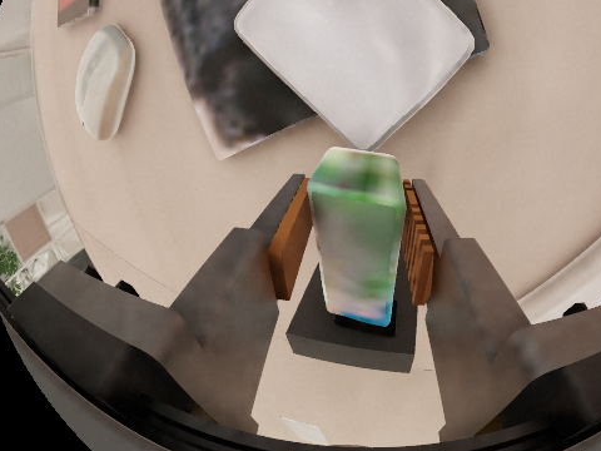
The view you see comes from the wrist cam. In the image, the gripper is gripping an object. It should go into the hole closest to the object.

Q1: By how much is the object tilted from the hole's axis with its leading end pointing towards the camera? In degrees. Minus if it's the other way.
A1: -11

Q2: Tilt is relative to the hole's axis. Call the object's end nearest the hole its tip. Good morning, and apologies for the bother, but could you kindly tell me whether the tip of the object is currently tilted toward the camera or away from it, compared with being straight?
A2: Away

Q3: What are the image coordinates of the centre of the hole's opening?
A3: [367, 314]

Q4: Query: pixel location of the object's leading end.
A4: [361, 302]

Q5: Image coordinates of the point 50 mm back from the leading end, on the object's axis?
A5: [359, 237]

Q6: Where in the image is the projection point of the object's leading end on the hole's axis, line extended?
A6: [367, 302]

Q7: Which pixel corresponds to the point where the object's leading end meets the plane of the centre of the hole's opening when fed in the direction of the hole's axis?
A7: [361, 315]
